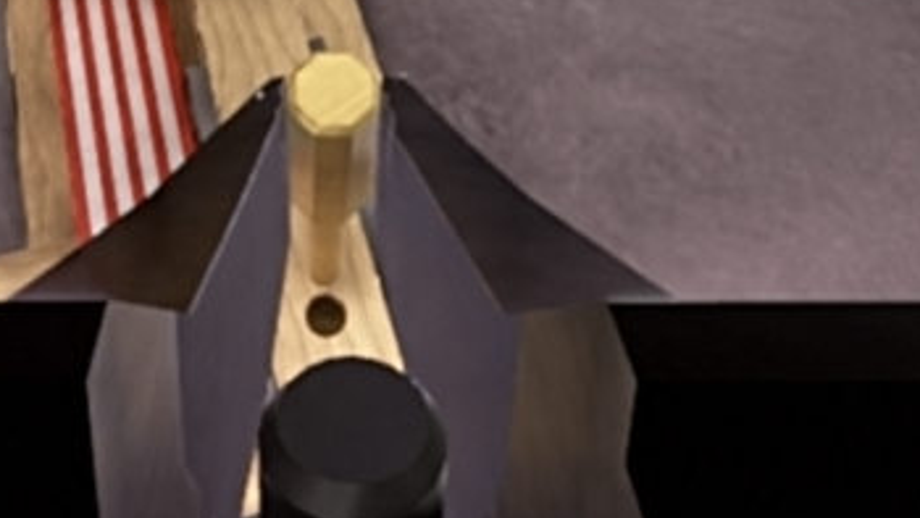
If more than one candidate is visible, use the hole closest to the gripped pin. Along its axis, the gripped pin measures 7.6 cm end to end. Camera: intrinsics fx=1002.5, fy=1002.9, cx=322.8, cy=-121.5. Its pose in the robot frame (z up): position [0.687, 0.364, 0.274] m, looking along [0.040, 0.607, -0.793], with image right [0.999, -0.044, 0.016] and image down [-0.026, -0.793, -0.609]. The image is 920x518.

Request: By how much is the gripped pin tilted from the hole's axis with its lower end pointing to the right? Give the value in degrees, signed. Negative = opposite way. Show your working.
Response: Lower end at [323, 272]
50 mm back along its center line: [329, 168]
If it were straight, that would be at [328, 171]
The difference has a component of 0.5 px to the right
At about 6.83 px/mm, that's 0.5 / 6.83 = 0.1 mm
Its top leans asin(0.1 / 50) = 0° that way
Final answer: 0
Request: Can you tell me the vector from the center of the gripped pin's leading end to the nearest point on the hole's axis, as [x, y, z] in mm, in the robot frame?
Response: [0.2, -7.3, 0.0]
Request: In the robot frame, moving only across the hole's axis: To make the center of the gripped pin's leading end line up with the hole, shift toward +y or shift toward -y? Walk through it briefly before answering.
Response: Move to the right ≈ 1.0 mm, along [0.99, -0.11, 0.00]
Move away from the viewer ≈ -7.2 mm, along [0.11, 0.99, 0.00]
y: 1.0 × -0.11 + -7.2 × 0.99 = -7.2 mm
Final answer: -y
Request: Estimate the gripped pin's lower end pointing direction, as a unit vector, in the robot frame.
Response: [0.00, -0.01, -1.00]
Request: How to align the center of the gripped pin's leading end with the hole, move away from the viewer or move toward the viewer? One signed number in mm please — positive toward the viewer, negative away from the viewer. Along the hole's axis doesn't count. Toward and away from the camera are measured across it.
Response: +7.2
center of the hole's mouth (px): [326, 314]
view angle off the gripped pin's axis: 16°
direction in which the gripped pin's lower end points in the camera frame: [-0.02, 0.61, 0.79]
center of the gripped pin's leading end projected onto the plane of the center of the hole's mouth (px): [323, 273]
